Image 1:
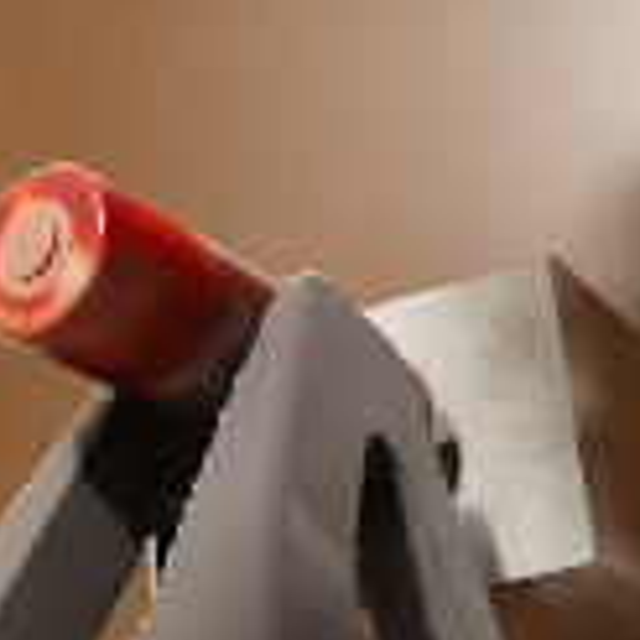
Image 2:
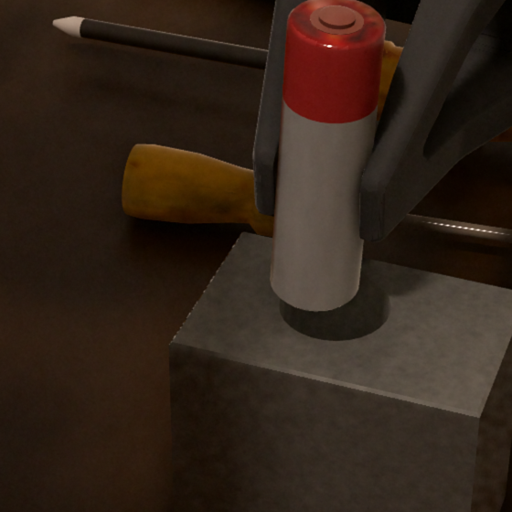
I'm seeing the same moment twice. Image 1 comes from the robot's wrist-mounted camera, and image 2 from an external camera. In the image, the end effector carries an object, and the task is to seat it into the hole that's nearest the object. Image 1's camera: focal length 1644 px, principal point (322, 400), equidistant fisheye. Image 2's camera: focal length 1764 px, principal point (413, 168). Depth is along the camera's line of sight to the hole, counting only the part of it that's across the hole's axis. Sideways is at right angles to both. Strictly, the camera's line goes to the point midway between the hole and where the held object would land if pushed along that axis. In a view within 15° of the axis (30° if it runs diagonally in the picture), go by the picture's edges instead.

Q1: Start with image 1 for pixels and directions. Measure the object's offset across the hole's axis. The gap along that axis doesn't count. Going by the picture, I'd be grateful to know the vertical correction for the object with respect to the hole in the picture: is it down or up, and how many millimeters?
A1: Down, 4 mm
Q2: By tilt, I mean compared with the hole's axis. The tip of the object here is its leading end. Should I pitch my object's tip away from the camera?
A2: Yes.
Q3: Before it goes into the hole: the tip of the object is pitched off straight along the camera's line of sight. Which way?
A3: Toward the lens
